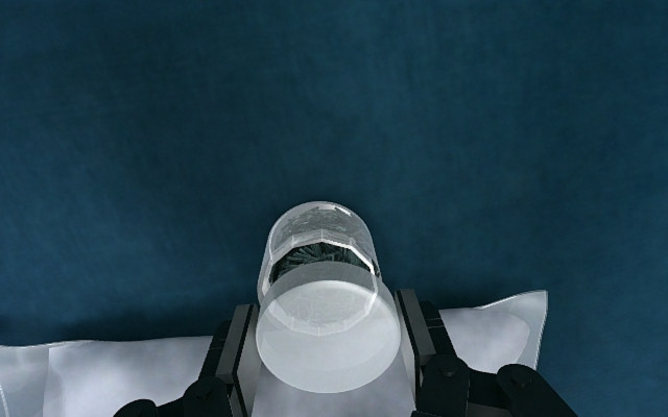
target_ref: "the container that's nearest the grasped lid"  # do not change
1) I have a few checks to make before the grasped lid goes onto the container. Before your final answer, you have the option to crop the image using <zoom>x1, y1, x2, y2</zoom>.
<zoom>160, 157, 420, 417</zoom>
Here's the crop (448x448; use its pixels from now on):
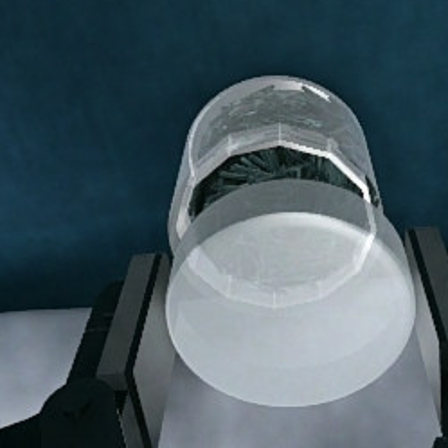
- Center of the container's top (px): [276, 229]
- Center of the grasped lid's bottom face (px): [290, 279]
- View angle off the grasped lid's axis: 39°
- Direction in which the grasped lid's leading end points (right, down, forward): [-0.03, -0.42, 0.91]
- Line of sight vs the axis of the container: 35°
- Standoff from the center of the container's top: 10.7 mm
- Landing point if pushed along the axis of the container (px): [289, 251]
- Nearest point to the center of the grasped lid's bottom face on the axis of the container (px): [277, 256]

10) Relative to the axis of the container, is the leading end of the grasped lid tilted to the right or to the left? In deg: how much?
0°

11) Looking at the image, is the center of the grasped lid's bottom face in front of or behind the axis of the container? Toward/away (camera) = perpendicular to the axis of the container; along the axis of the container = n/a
Behind

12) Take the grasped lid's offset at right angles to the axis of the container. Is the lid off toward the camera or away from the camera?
away from the camera
